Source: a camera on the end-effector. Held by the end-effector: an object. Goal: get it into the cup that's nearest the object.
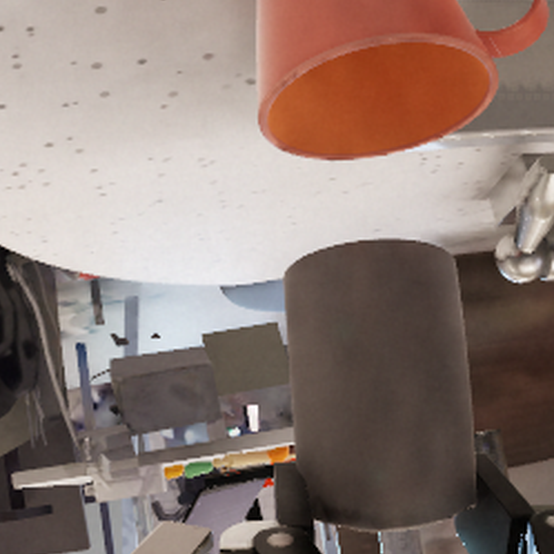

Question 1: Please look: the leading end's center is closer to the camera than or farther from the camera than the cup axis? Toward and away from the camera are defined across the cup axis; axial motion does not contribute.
farther

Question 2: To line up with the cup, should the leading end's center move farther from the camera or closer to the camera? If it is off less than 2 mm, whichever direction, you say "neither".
closer

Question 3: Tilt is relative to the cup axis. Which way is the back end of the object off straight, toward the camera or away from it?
Toward the camera, by 5°.

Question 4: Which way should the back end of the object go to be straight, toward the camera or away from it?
Away from the camera, by 5°.
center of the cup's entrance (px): x=380, y=107
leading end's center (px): x=369, y=270
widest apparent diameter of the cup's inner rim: 227 px
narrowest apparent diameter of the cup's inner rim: 106 px
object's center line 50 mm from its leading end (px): x=387, y=473
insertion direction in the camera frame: [-0.16, -0.98, 0.08]
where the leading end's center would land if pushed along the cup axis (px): x=341, y=148
